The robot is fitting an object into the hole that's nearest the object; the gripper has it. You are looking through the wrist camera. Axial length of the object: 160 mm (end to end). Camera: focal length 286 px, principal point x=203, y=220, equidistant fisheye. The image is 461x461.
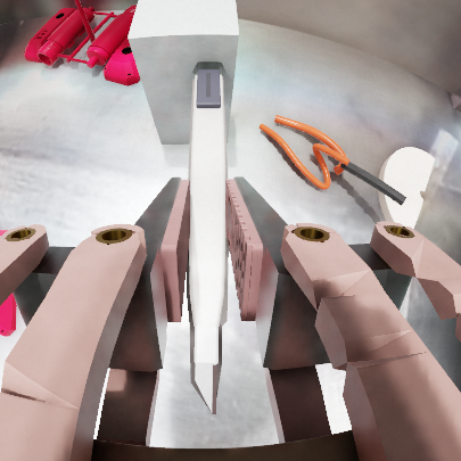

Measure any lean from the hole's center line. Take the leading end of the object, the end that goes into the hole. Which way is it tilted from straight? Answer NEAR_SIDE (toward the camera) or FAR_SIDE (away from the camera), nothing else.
FAR_SIDE
